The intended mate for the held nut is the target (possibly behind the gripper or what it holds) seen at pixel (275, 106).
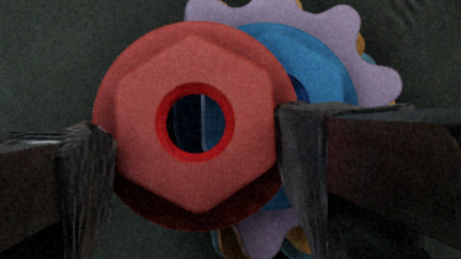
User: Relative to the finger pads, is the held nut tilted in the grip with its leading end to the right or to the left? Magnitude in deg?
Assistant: Left, 0.2°
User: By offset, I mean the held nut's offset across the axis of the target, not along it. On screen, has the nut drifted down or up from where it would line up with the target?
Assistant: Down
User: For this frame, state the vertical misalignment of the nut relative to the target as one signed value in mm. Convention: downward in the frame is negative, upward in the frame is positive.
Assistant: -3.5 mm
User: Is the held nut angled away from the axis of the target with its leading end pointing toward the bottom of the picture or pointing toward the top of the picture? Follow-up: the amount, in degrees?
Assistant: Up, 3.8°
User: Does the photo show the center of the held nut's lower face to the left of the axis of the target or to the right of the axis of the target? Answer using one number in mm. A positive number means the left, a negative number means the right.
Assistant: 13.7
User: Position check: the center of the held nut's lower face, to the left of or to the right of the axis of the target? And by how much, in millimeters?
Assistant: Left, 13.7 mm
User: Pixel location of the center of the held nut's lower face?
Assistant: [196, 124]
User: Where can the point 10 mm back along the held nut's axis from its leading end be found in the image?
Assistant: [195, 122]
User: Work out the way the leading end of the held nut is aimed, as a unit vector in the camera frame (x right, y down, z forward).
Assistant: [-0.03, 0.17, 0.98]
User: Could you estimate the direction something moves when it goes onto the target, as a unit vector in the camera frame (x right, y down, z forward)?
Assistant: [-0.09, 0.24, 0.97]
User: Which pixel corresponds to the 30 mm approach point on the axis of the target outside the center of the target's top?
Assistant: [302, 82]
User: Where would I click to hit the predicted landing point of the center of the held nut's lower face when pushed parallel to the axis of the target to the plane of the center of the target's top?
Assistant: [195, 125]
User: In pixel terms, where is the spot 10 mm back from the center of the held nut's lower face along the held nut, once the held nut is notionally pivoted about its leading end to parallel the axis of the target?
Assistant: [199, 118]
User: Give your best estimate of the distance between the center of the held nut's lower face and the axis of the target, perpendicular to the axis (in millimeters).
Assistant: 14.1 mm
